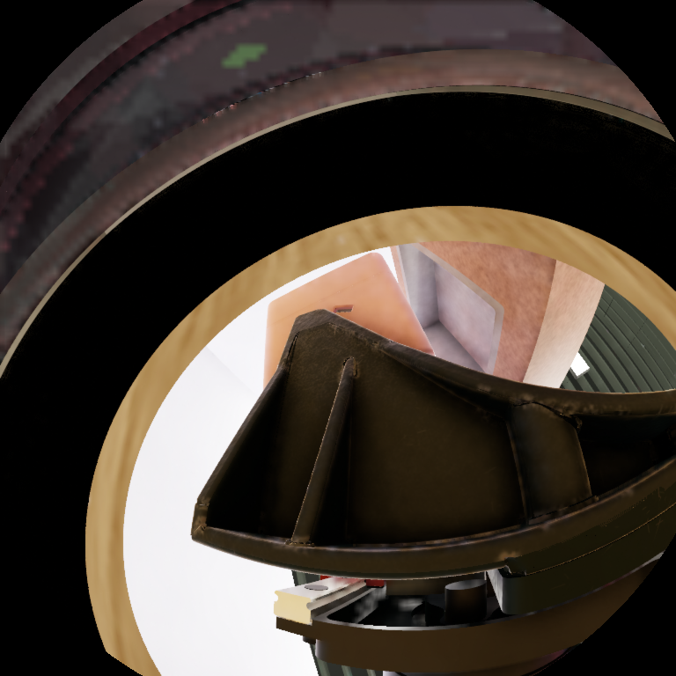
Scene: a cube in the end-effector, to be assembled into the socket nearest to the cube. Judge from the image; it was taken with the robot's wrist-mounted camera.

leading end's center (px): (418, 335)
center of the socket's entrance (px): (441, 325)
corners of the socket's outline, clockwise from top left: (395, 234), (495, 310), (476, 414), (415, 332)
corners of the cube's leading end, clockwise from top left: (380, 250), (433, 347), (450, 417), (411, 328)
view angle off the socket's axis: 69 degrees
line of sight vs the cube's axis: 86 degrees
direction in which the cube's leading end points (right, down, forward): [0.89, -0.39, -0.21]
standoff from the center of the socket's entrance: 11.3 mm
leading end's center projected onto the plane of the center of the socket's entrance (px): (440, 324)
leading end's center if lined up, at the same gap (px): (419, 336)
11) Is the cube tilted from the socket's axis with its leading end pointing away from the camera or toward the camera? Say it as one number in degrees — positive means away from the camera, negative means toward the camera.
-12
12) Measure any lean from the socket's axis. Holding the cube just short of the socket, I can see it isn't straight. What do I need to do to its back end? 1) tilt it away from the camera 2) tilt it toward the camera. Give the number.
2
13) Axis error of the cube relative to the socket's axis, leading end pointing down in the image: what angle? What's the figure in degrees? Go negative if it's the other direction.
3
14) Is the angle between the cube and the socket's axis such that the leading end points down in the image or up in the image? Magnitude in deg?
down, 3 degrees
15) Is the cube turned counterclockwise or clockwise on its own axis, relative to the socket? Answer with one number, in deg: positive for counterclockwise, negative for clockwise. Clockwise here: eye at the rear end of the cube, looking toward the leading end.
-2
